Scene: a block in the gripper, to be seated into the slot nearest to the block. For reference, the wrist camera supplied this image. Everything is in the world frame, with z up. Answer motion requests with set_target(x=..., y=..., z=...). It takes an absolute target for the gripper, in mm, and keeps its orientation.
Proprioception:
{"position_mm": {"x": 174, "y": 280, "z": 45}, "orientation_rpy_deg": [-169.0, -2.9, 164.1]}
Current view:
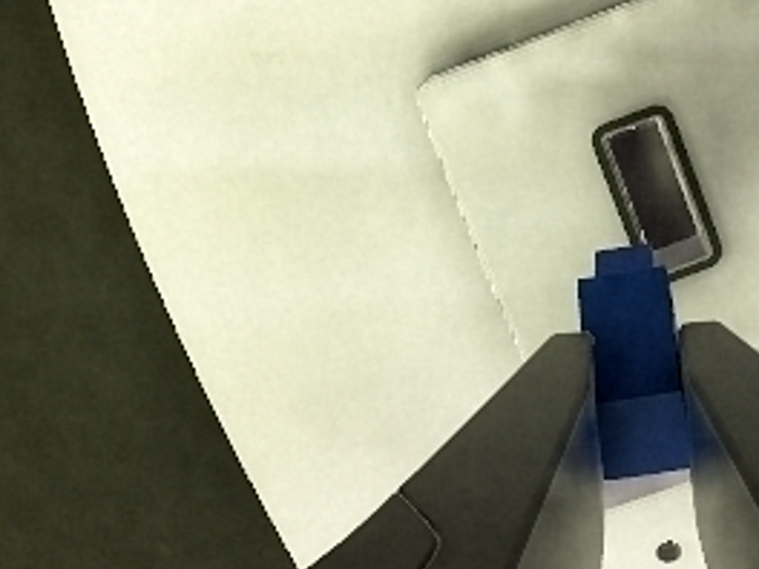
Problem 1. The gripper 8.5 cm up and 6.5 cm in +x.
set_target(x=239, y=280, z=130)
